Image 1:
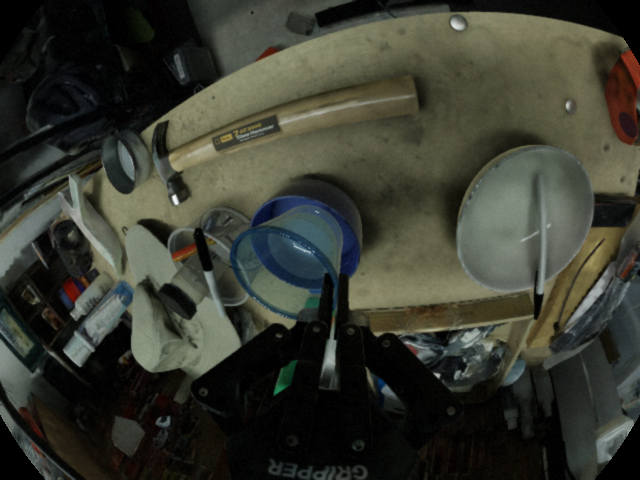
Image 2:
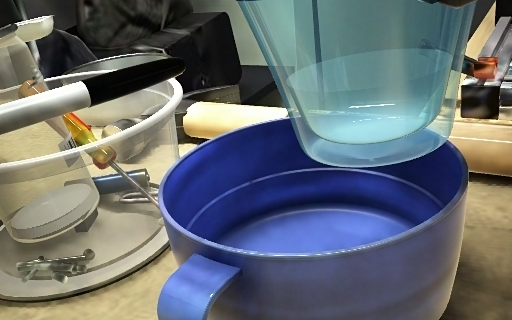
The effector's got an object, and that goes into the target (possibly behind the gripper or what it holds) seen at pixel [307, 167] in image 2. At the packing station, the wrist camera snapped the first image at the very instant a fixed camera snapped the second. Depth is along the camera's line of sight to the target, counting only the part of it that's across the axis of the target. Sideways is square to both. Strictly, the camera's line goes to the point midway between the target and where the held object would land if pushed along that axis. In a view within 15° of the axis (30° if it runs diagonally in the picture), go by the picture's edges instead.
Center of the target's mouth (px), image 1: (301, 249)
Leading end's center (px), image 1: (313, 232)
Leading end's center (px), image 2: (374, 141)
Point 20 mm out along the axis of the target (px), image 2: (302, 114)
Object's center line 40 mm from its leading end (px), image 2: (361, 30)
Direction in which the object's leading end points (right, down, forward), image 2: [0.18, 0.92, 0.34]
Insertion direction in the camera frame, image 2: [0.13, 0.90, 0.42]
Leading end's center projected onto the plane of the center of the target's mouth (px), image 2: (375, 151)
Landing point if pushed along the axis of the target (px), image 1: (314, 229)
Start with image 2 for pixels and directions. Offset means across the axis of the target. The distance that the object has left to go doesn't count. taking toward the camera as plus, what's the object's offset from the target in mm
-10 mm
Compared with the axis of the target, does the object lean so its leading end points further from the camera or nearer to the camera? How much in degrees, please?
Nearer, 4.1°
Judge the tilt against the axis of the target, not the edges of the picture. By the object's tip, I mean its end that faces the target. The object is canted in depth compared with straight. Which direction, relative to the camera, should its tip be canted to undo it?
Away from the camera
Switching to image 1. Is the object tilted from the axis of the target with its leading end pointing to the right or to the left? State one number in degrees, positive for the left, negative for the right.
-5.3
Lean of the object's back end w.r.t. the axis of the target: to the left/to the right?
Left
